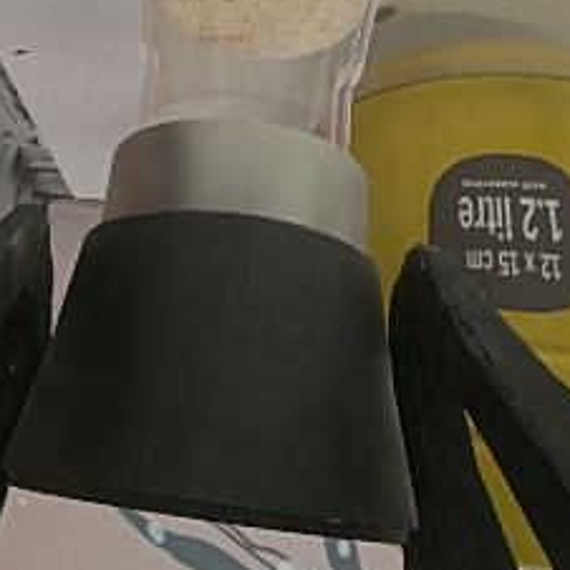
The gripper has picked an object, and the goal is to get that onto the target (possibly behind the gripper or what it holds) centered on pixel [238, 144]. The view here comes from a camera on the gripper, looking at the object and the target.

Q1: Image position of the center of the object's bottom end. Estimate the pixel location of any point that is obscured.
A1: (237, 176)
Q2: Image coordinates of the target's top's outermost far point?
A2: (234, 185)
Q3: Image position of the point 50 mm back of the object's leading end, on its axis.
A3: (207, 470)
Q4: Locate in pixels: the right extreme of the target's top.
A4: (347, 157)
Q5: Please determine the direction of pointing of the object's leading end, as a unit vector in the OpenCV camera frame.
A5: [0.13, -0.90, 0.42]
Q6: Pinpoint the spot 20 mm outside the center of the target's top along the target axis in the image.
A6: (226, 246)
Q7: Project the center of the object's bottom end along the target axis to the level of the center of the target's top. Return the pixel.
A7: (240, 148)
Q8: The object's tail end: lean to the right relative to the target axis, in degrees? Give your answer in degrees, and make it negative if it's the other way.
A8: 1
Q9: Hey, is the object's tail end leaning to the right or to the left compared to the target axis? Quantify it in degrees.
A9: Right, 1°
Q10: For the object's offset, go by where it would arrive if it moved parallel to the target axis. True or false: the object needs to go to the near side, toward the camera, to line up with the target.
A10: True
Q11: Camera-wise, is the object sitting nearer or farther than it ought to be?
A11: farther
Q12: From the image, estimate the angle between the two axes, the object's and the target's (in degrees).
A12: 1°
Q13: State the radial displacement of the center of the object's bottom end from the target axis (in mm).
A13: 2 mm
